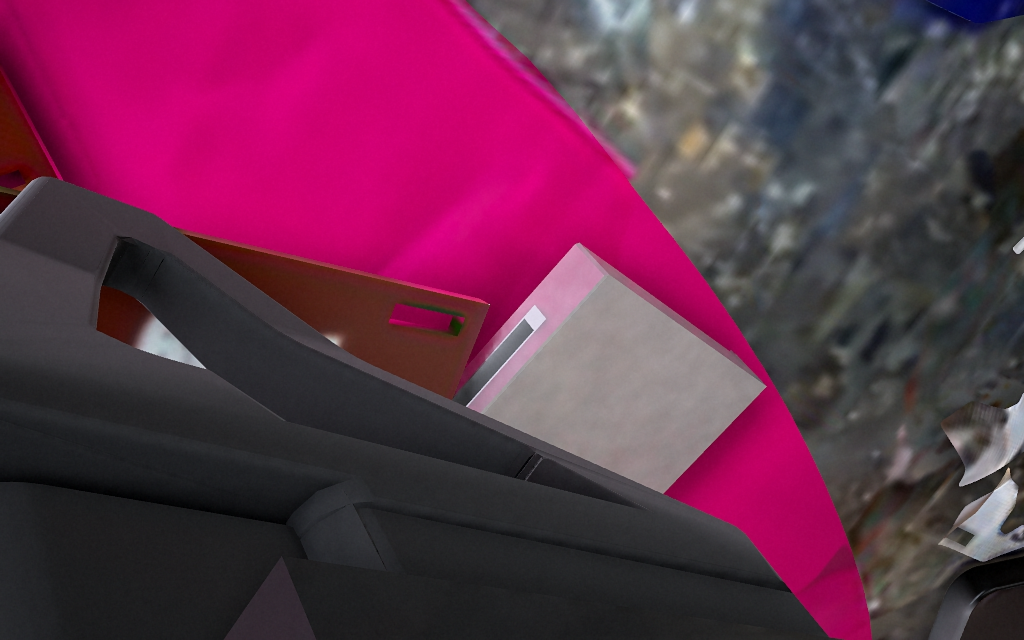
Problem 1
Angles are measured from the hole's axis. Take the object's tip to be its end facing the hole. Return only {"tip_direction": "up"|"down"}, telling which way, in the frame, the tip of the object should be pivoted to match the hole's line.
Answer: {"tip_direction": "down"}

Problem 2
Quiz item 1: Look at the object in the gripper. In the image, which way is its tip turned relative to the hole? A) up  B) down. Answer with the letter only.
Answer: A

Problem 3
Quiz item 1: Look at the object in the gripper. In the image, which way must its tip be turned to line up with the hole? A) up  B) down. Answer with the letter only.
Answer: B

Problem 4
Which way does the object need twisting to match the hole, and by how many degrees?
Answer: Clockwise, 15°

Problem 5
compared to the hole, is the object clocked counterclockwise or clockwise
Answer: counterclockwise

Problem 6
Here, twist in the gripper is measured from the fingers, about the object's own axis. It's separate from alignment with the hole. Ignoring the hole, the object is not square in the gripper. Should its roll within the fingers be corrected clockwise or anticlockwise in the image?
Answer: Clockwise

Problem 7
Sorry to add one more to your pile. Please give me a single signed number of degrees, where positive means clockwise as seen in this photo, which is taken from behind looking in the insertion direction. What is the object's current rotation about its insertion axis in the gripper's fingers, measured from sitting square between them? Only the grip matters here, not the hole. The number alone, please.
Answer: -14

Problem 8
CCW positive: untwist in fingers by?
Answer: -14°
